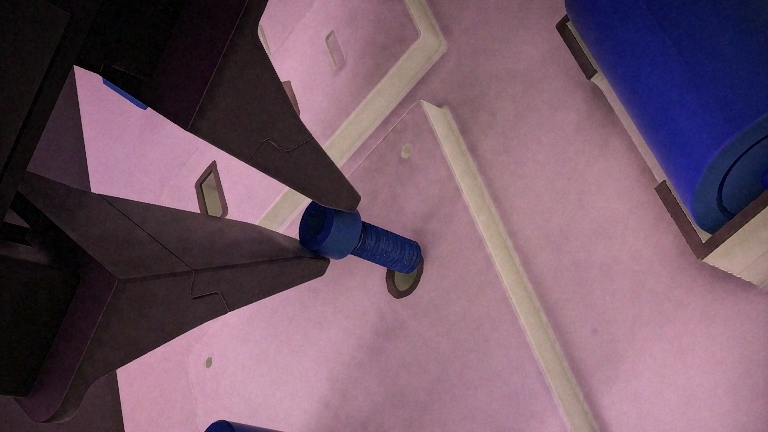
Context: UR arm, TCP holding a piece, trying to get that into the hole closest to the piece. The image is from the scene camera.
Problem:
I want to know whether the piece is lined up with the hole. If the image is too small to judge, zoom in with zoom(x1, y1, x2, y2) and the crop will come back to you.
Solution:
zoom(300, 170, 480, 350)
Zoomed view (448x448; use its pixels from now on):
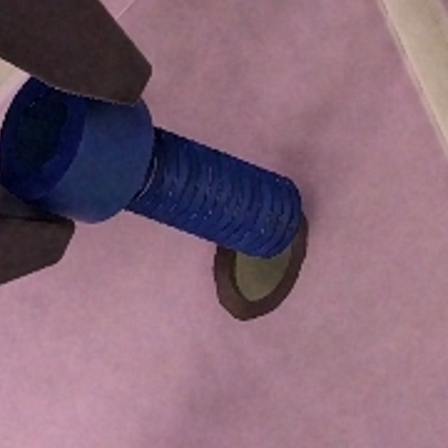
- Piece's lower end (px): [272, 217]
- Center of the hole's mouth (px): [259, 255]
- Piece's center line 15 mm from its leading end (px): [153, 176]
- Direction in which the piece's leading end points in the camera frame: [0.74, 0.28, 0.61]
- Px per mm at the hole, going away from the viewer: 6.8
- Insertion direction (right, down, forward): [0.74, 0.27, 0.62]
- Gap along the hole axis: 1 mm
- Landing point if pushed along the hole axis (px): [279, 220]

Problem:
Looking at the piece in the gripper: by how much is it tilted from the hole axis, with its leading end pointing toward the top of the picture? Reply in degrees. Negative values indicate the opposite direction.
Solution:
0

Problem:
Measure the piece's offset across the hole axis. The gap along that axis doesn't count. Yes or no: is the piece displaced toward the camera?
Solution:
Yes
